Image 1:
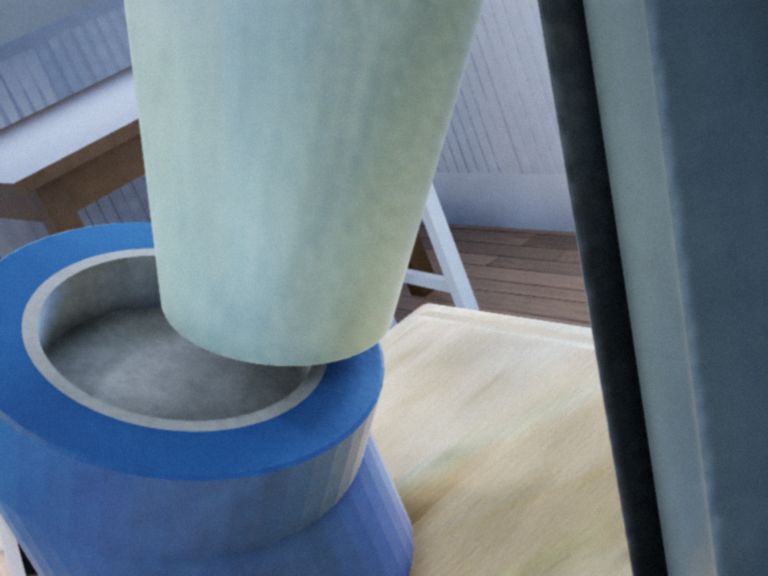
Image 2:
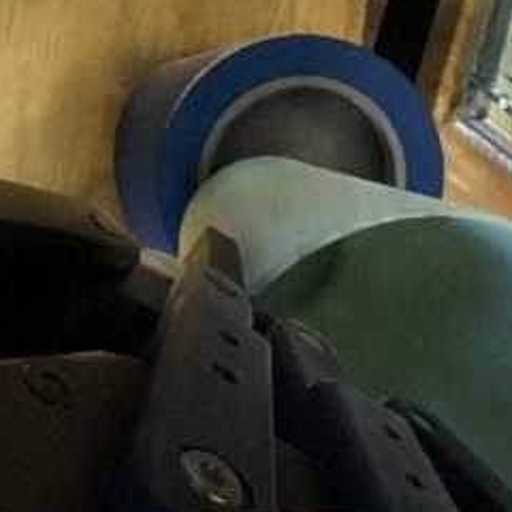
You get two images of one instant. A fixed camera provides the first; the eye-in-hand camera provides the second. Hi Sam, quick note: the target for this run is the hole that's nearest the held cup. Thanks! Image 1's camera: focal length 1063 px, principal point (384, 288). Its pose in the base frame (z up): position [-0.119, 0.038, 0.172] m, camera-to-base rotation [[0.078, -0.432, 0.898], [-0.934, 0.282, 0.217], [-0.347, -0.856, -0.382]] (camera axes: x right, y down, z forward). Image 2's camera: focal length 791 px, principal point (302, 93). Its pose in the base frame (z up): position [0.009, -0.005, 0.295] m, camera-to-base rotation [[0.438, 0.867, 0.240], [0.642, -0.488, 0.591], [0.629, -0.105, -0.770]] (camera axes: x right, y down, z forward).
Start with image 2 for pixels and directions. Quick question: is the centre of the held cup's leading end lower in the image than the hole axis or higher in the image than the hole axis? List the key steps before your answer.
Leading end at (262, 237), hole at (303, 180)
Gap along the axis ≈ 6.5 mm
Pushed straight in, it lands at (261, 232)
Its miss has a component of 50.5 px down in the image
Scale that way ≈ 2.86 px/mm
Offset = 50.5 / 2.86 = 17.7 mm
Answer: Lower

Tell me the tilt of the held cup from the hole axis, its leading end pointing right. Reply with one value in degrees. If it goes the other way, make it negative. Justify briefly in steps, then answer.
Leading end at (262, 237)
50 mm back along its center line: (301, 291)
If it were straight, that would be at (276, 287)
The difference has a component of 25.5 px right
At about 3.64 px/mm, that's 25.5 / 3.64 = 7.0 mm
Its back end leans asin(7.0 / 50) = 8° that way, so its leading end points left
Answer: -8

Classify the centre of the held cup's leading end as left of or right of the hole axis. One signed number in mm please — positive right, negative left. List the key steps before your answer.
Leading end at (262, 237), hole at (303, 180)
Gap along the axis ≈ 6.5 mm
Pushed straight in, it lands at (261, 232)
Its miss has a component of 42.5 px left
Scale that way ≈ 2.9 px/mm
Offset = 42.5 / 2.9 = 14.7 mm
Answer: -14.7

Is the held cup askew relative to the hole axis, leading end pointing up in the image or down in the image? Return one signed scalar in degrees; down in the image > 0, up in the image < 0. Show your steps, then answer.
Leading end at (262, 237)
50 mm back along its center line: (301, 291)
If it were straight, that would be at (276, 287)
The difference has a component of 5.8 px down in the image
At about 3.56 px/mm, that's 5.8 / 3.56 = 1.6 mm
Its back end leans asin(1.6 / 50) = 2° that way, so its leading end points up in the image
Answer: -2
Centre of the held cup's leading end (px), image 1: (278, 308)
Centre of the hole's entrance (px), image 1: (180, 329)
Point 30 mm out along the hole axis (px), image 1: (196, 222)
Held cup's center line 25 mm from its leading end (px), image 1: (285, 214)
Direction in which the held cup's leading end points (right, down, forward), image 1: [-0.12, 0.89, 0.45]
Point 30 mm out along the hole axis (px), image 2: (316, 200)
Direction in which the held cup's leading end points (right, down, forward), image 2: [-0.26, -0.12, 0.96]
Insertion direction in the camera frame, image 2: [-0.12, -0.09, 0.99]
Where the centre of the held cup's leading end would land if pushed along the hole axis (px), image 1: (273, 330)

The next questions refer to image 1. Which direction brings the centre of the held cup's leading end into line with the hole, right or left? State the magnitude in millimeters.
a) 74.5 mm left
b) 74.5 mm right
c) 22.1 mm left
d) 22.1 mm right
c
